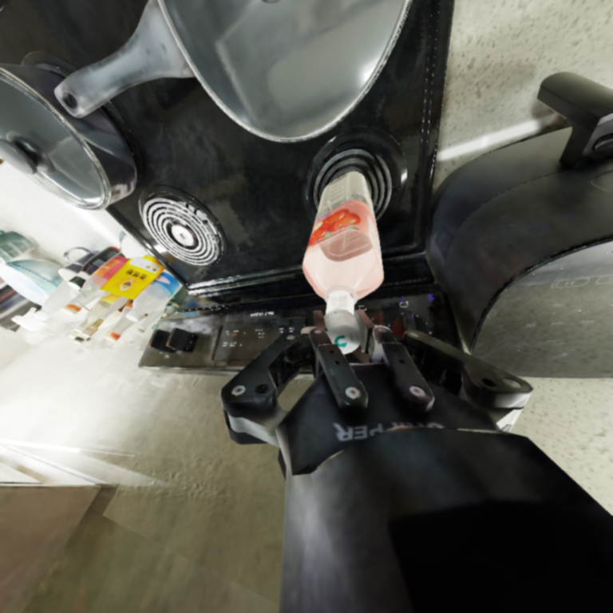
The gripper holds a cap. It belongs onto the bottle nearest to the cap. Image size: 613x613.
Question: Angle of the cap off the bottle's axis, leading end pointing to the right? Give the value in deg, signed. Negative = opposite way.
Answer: -12
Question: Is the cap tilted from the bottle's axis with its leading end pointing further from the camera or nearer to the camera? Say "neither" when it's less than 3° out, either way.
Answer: Further
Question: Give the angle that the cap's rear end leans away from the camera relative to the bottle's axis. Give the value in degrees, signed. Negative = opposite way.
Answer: -19
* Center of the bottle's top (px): (339, 315)
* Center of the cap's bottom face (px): (338, 323)
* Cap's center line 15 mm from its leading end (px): (341, 334)
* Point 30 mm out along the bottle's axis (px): (337, 343)
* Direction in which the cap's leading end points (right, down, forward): [-0.03, -0.50, 0.87]
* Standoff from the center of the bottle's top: 9.4 mm
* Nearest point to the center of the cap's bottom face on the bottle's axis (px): (338, 323)
